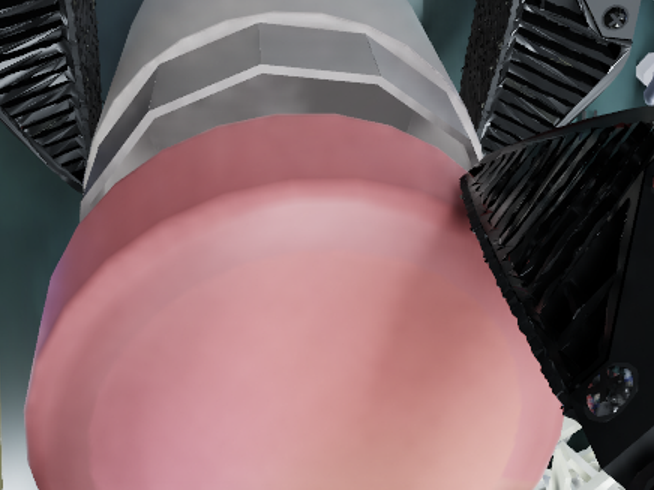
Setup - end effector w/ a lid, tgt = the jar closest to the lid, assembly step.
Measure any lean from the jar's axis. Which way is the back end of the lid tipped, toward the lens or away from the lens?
Away from the lens
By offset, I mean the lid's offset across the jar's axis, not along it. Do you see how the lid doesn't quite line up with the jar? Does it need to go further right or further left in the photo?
It needs to go further right.
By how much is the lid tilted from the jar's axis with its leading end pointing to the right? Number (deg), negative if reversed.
-3.6
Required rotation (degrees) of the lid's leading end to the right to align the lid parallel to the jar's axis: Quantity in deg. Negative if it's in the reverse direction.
3.6
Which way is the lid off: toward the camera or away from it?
Away from the camera, 8.4 mm.
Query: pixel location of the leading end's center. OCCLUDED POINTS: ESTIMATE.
[294, 329]
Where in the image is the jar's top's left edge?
[74, 287]
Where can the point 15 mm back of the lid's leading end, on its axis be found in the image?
[304, 385]
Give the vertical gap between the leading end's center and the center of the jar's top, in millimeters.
5.4
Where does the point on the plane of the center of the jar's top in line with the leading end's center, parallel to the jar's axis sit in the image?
[293, 311]
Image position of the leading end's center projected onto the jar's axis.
[297, 284]
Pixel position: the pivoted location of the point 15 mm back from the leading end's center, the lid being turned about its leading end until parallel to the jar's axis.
[297, 382]
